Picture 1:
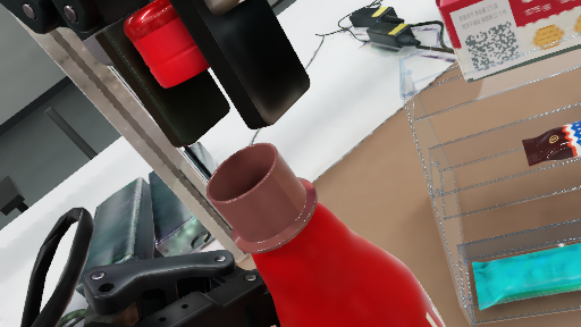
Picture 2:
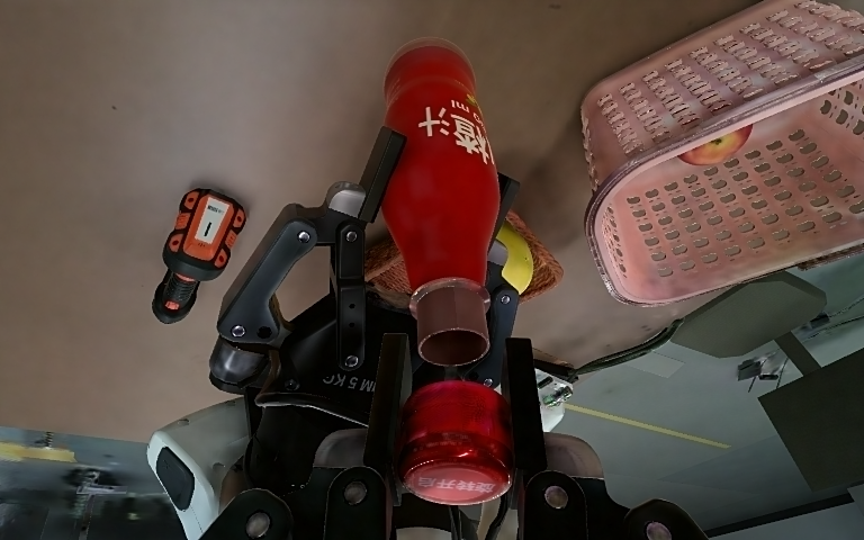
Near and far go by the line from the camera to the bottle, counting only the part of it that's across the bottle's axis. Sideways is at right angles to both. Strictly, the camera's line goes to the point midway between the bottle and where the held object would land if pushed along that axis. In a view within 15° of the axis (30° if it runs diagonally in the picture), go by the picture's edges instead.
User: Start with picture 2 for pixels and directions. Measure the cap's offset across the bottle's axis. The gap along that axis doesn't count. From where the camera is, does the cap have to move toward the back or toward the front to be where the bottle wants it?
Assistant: back

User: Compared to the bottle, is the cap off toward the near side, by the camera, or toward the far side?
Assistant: Toward the near side, 15.0 mm.

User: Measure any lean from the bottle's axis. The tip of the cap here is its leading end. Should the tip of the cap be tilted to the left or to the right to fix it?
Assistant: The tip should be tilted to the left.

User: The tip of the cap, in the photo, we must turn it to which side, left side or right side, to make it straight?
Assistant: left

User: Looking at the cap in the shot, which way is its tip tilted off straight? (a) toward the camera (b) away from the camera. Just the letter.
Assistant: b

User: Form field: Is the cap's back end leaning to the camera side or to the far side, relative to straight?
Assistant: The back end leans 8° to the camera side.

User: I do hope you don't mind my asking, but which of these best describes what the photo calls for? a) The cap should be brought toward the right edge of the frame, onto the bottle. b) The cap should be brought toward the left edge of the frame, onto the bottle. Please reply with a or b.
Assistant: a

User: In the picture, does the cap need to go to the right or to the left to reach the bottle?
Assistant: It needs to go to the right.
